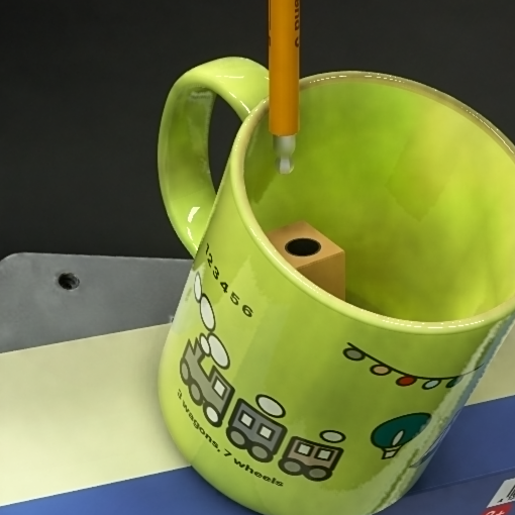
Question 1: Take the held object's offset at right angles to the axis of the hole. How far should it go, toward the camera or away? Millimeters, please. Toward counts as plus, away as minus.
+2.6 mm

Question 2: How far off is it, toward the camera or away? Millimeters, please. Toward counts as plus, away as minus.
-2.6 mm

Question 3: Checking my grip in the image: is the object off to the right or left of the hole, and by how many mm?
Left, 4.4 mm

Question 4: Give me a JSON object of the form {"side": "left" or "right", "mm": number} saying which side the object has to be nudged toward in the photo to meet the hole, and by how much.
{"side": "right", "mm": 4.4}

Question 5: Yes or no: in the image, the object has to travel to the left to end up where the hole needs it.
No

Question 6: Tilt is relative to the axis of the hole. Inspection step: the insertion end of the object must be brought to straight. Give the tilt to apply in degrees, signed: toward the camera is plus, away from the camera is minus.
-6°

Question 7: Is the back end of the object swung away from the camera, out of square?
Yes
